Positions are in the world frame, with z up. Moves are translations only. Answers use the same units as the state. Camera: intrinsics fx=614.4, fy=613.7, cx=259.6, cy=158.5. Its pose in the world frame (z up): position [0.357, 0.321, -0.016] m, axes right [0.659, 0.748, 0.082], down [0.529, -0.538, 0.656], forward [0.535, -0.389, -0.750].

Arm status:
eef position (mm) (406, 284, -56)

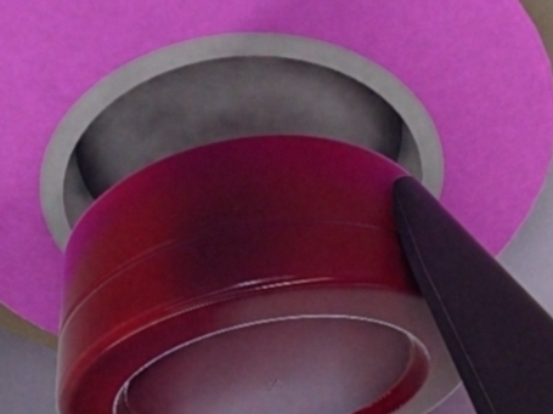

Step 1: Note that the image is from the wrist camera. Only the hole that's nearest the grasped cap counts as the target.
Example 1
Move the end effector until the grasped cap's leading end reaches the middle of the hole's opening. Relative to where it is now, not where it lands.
(-2, 1, -8)
